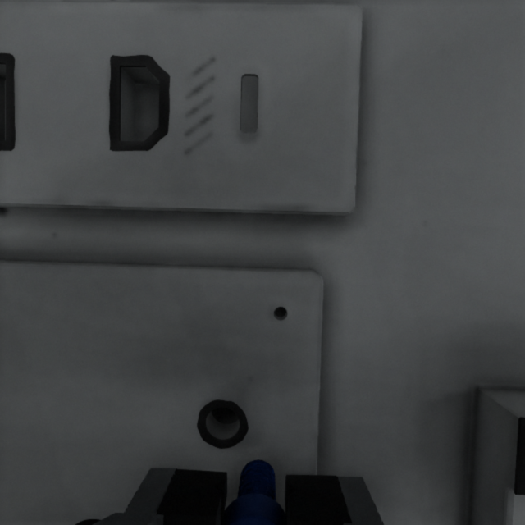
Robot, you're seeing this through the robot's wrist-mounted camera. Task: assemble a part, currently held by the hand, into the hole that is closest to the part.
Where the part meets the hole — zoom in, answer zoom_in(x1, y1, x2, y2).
zoom_in(160, 355, 330, 525)
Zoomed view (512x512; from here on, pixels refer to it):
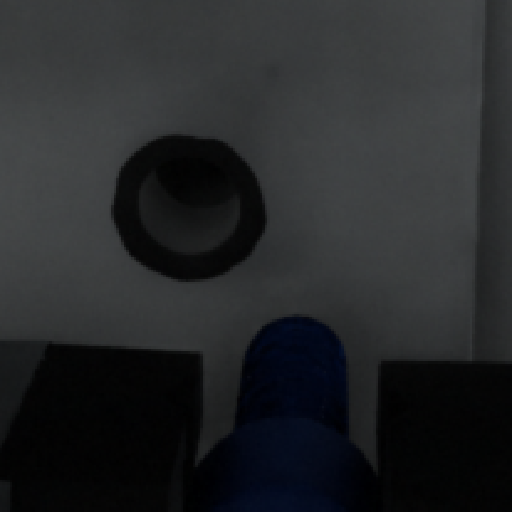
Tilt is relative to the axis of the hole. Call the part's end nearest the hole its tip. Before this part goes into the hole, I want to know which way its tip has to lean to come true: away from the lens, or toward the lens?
Toward the lens
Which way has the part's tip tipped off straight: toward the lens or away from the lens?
Away from the lens, by 5°.
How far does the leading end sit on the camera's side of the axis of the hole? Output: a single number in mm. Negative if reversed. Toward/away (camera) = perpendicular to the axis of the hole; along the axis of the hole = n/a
-7.3
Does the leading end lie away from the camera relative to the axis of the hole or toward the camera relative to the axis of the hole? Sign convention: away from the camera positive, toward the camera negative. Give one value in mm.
7.3
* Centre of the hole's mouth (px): [188, 208]
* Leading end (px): [295, 364]
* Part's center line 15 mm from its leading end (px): [288, 470]
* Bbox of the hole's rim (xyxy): [136, 157, 240, 259]
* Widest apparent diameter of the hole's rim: 104 px
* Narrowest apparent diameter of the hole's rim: 101 px
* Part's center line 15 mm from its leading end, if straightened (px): [286, 490]
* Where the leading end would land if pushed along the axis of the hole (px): [299, 314]
